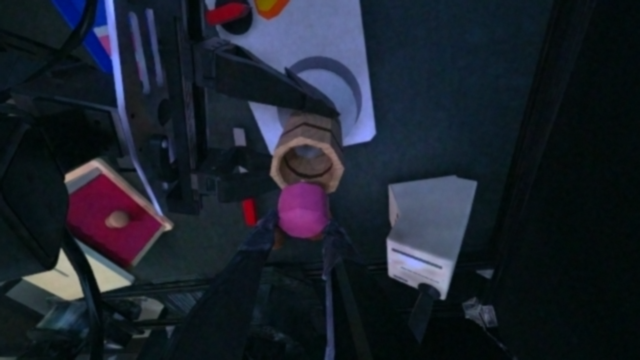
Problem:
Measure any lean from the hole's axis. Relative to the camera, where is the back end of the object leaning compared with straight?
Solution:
Away from the camera
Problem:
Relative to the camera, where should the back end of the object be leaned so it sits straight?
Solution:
Toward the camera
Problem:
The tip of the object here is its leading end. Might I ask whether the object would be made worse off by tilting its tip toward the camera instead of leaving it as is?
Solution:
Yes
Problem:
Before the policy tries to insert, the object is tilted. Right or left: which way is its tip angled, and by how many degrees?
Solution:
Left, 5 degrees
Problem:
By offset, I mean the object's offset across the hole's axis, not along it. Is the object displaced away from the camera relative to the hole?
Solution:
Yes
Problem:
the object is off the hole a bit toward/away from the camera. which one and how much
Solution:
away, 10 mm
